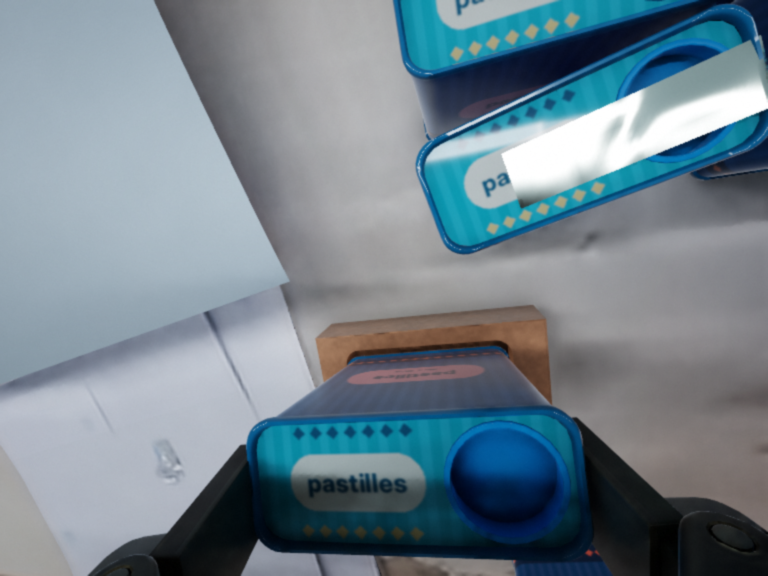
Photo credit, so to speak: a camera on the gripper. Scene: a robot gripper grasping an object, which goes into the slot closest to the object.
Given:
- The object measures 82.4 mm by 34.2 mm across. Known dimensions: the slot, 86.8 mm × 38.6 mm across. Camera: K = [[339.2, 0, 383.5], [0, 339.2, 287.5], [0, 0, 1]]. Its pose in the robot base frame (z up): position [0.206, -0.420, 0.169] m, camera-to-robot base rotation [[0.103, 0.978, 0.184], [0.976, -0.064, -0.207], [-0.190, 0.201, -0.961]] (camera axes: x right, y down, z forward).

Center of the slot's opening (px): (428, 380)
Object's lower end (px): (427, 384)
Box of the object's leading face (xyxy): [348, 345, 513, 420]
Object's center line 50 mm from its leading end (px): (418, 420)
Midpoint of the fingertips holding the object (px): (407, 440)
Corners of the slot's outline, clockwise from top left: (344, 351), (511, 339), (517, 410), (355, 415)
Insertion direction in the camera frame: [0.19, -0.20, 0.96]
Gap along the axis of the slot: 6 mm
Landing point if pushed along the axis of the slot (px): (427, 378)
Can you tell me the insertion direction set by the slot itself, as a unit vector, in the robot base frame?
[0.00, 0.00, -1.00]
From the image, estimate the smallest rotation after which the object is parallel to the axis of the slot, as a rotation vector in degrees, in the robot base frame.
[1, 12, 0]
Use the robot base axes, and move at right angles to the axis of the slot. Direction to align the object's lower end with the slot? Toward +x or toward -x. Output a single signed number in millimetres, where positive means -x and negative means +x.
-1
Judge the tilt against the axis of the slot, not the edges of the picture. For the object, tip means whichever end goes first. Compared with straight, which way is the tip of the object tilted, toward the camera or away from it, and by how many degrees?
Away from the camera, 12°
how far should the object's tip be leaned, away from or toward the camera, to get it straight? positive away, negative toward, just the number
-12°
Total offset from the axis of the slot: 1 mm
